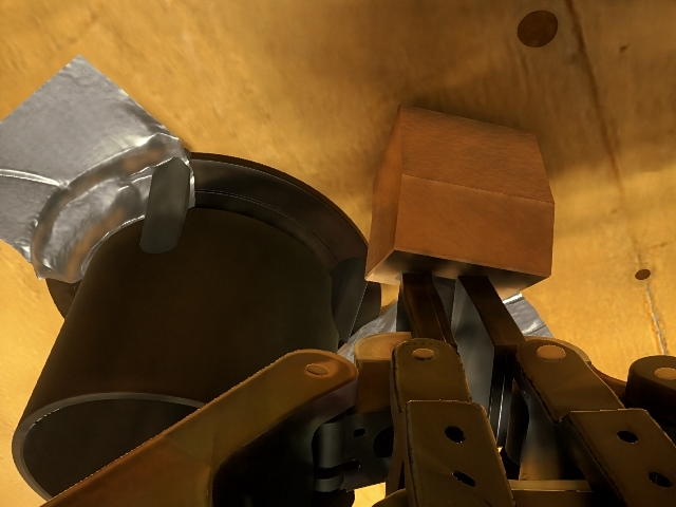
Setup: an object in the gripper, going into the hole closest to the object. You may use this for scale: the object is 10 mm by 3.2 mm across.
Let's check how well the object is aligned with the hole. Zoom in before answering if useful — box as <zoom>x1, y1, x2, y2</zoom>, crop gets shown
<zoom>360, 220, 500, 360</zoom>
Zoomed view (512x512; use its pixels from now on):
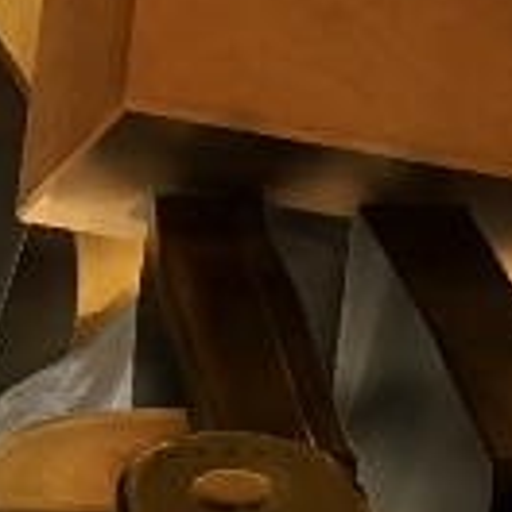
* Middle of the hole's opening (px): (269, 223)
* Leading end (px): (276, 232)
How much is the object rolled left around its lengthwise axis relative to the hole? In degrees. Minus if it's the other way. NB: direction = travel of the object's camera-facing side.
-5
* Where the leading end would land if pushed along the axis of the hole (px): (276, 224)
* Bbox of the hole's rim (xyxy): [136, 187, 407, 257]
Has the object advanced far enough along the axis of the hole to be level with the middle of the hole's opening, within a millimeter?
Yes
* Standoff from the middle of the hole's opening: 0.5 mm
